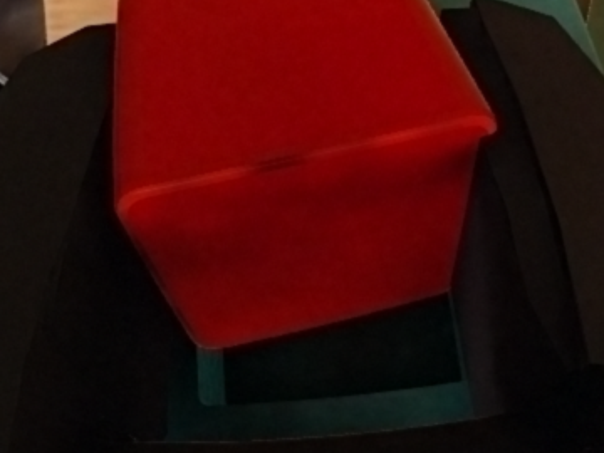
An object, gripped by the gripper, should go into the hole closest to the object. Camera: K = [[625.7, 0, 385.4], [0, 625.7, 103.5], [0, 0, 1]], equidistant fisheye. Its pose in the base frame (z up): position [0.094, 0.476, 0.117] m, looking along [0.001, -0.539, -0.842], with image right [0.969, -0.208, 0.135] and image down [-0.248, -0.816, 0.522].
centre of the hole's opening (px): x=330, y=257
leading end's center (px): x=301, y=214
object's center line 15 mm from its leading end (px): x=288, y=130
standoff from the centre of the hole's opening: 5.3 mm
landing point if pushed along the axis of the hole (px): x=304, y=230
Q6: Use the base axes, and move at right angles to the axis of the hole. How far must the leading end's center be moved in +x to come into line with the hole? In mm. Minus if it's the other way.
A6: 2.5
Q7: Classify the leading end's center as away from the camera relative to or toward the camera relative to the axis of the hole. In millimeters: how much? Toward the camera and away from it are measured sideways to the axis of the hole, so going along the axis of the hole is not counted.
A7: away, 4.1 mm
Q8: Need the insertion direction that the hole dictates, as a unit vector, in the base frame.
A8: [-0.18, -0.88, -0.43]
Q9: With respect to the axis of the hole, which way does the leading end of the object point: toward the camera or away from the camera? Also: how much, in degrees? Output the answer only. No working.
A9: toward, 12 degrees
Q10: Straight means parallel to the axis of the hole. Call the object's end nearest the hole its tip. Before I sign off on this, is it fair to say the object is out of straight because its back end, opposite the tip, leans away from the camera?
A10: Yes
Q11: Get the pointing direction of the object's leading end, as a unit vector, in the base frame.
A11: [-0.19, -0.95, -0.24]
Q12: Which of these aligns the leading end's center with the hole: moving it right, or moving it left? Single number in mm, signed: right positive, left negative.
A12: 2.7
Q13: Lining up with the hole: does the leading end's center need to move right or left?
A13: right
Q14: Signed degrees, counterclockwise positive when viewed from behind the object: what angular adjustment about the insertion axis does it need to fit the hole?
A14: -9
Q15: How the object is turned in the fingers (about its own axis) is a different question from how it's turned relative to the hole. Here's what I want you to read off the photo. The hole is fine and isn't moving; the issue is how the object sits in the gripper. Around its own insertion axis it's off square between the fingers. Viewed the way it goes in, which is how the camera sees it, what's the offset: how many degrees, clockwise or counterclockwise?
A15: 10 degrees counterclockwise
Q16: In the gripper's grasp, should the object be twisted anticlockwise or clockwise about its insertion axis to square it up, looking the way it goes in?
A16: Clockwise
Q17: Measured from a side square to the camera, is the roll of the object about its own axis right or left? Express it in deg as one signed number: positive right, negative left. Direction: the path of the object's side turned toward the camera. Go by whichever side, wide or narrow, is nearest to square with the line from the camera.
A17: 5
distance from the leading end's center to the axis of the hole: 4.9 mm
